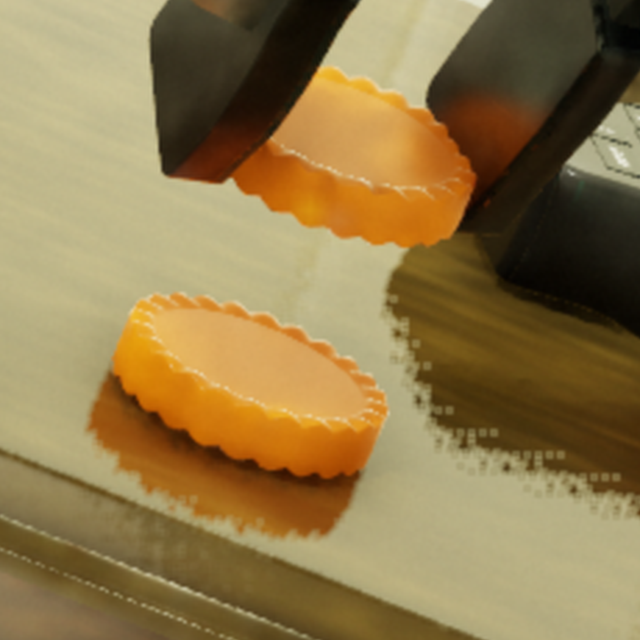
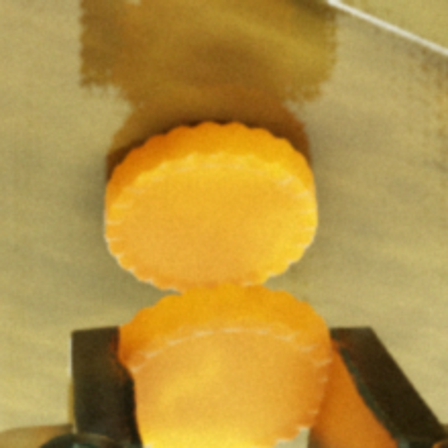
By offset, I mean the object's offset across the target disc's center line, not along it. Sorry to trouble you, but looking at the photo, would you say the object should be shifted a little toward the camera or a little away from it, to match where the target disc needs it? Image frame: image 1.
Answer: toward
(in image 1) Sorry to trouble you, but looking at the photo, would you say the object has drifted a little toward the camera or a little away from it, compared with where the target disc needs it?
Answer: away
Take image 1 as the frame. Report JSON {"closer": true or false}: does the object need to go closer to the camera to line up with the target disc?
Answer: {"closer": true}
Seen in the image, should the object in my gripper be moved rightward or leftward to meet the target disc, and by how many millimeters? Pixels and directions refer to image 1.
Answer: Rightward, 1.2 mm
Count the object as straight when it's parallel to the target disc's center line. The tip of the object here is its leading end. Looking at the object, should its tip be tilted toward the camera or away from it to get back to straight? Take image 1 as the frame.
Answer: toward
